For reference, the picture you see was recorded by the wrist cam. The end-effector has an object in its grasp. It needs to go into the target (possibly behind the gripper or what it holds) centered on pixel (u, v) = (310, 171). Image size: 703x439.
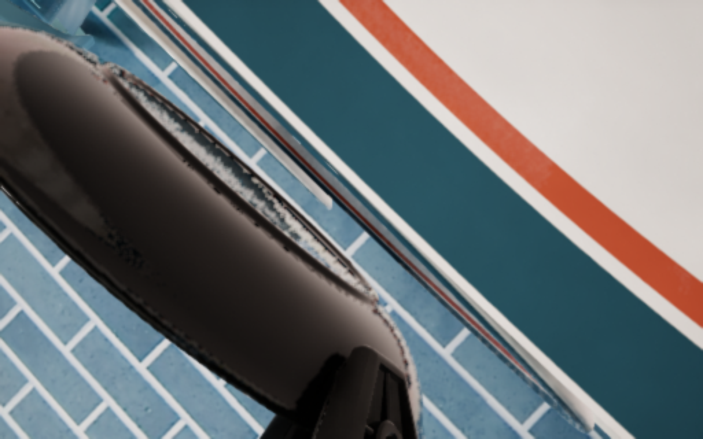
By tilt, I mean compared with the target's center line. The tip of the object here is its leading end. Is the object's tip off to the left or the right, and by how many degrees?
The left, 2.5°
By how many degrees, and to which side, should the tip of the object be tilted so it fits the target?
2.5° to the right
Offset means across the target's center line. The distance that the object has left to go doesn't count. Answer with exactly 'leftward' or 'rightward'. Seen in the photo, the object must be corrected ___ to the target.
rightward
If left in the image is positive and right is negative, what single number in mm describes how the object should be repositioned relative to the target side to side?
-9 mm
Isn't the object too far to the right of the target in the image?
No
